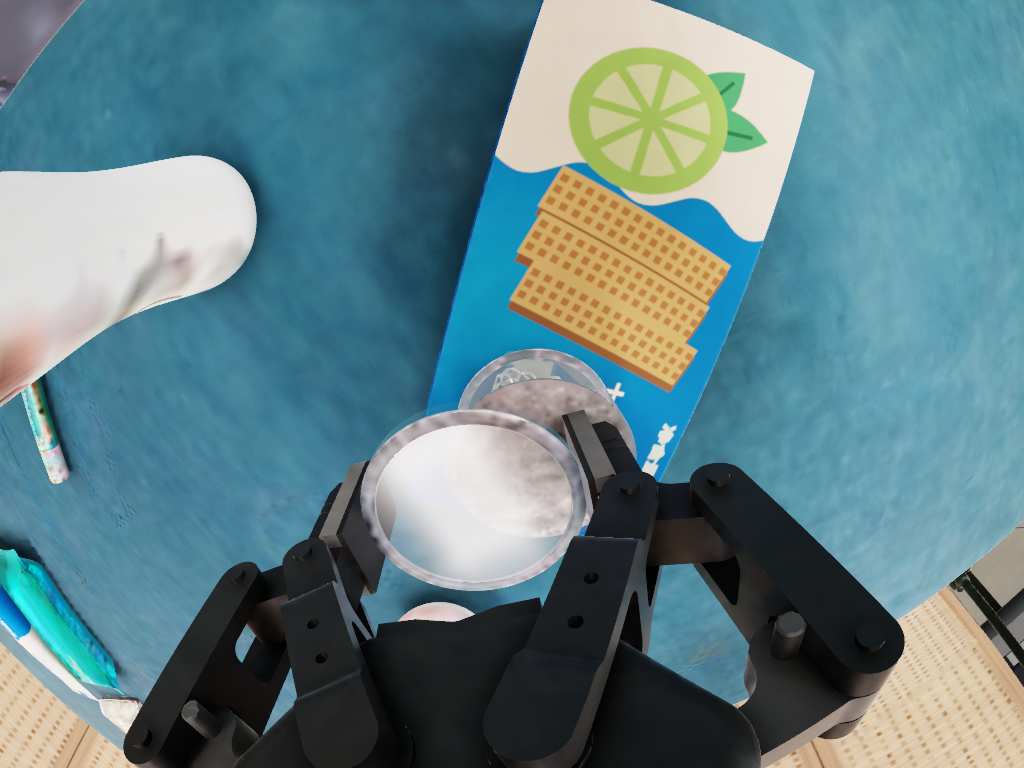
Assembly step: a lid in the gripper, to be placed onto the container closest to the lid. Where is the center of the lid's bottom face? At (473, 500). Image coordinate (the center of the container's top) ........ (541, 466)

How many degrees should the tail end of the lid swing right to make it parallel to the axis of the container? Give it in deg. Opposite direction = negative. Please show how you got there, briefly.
Leading end at (473, 500)
10 mm back along its center line: (473, 522)
If it were straight, that would be at (471, 522)
The difference has a component of 2.0 px right
At about 3.87 px/mm, that's 2.0 / 3.87 = 0.5 mm
Its tail end leans asin(0.5 / 10) = 3° that way, so its leading end points left
Answer: -3

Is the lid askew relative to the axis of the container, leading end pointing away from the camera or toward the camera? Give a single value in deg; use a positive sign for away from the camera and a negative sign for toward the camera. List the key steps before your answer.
If it were straight, the lid would be seen about 37° from end-on
It's seen about 36° from end-on
Its tail end leans 37 - 36 = 1° toward the camera, so its leading end points away from the camera
Answer: 1
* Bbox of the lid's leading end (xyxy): [365, 401, 581, 576]
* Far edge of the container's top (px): (539, 539)
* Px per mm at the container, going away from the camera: 2.8
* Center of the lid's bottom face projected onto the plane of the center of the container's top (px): (476, 469)
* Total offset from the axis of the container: 19.7 mm
